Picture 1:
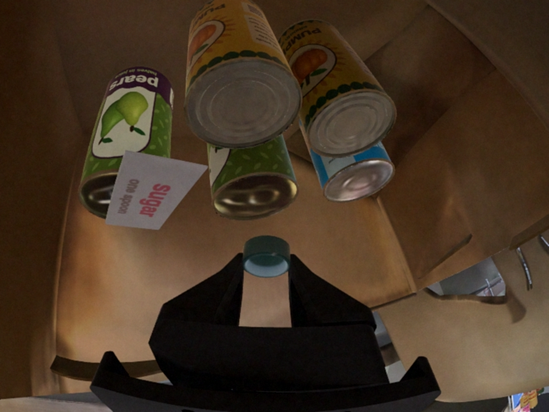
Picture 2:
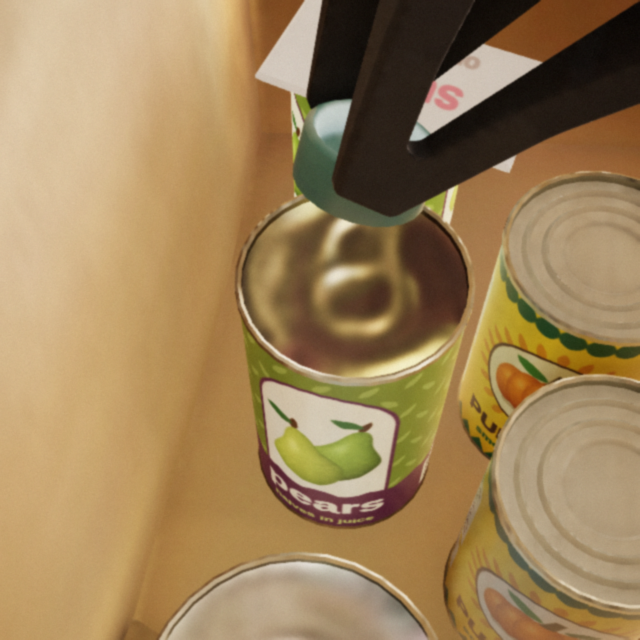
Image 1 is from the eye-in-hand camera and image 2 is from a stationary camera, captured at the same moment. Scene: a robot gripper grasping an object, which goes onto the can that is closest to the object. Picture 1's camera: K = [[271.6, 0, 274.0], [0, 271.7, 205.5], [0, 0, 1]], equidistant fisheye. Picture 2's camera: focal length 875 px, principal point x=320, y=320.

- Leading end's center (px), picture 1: x=266, y=249
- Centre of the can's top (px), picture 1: x=255, y=198
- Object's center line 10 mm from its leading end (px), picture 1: x=266, y=264
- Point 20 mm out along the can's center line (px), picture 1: x=261, y=226
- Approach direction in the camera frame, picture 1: [-0.20, -0.87, 0.45]
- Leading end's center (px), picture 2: x=359, y=183
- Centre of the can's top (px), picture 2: x=354, y=280
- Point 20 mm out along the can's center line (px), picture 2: x=357, y=228
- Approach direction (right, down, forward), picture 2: [0.00, 0.53, 0.85]
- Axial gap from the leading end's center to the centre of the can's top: 35 mm
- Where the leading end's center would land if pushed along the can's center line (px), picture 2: x=353, y=282
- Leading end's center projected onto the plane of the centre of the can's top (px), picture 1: x=256, y=198
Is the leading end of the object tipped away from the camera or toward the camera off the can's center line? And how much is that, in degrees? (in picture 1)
Away, 17°
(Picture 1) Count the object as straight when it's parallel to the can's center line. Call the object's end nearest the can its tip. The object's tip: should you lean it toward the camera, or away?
toward
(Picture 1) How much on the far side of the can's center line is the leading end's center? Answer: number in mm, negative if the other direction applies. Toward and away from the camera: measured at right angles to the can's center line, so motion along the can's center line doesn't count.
0
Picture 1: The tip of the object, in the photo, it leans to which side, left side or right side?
right
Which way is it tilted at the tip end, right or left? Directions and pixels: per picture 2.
left
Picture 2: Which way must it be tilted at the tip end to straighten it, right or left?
right
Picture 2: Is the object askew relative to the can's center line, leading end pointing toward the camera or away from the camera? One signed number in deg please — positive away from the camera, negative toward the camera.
-16
